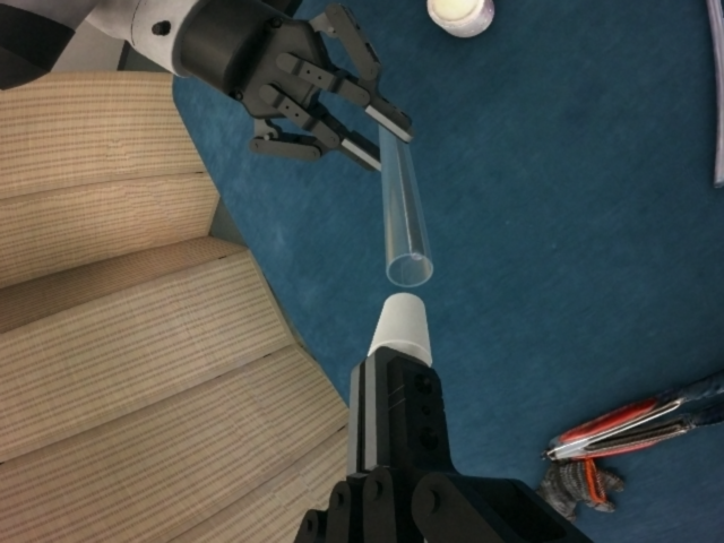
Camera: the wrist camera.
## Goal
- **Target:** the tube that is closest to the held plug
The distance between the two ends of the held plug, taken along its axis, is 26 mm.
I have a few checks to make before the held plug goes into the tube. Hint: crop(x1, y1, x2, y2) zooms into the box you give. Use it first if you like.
crop(290, 190, 500, 400)
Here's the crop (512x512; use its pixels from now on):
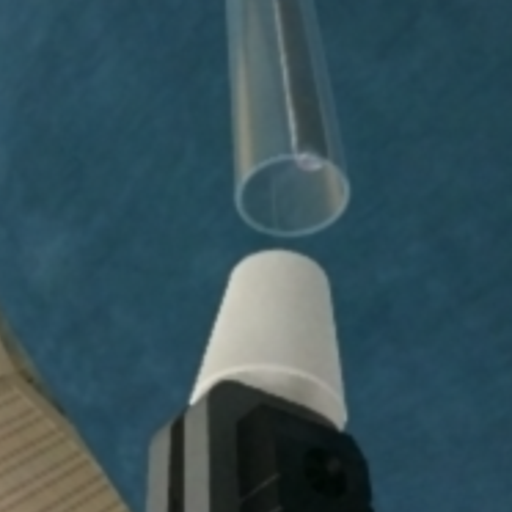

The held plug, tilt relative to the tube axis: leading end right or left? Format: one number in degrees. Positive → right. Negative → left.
6

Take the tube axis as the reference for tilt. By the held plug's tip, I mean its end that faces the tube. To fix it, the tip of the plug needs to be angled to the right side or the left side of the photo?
It needs to be angled to the left side.

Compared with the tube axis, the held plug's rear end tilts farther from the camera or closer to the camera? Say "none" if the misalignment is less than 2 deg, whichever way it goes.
Closer

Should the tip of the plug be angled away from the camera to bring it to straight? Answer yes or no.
no

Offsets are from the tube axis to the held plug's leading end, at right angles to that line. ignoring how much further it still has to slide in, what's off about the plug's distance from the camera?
it's too close

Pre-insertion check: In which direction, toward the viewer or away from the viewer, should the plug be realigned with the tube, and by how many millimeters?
Away from the viewer, 9.1 mm

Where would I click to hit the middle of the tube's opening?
(293, 198)

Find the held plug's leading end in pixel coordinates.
(279, 283)

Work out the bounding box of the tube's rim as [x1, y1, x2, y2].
[242, 160, 343, 233]

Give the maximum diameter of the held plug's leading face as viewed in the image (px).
100 px

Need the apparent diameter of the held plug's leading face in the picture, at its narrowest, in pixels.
71 px

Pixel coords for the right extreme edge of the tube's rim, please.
(344, 193)

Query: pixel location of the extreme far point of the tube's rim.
(296, 233)

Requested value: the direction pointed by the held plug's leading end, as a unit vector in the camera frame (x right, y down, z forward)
[0.15, -0.62, 0.77]

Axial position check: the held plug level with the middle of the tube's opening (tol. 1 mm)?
No

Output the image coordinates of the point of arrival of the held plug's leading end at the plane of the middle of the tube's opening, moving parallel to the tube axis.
(269, 163)

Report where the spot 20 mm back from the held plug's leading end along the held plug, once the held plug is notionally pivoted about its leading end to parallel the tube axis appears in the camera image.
(287, 393)

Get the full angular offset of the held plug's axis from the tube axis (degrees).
9 deg
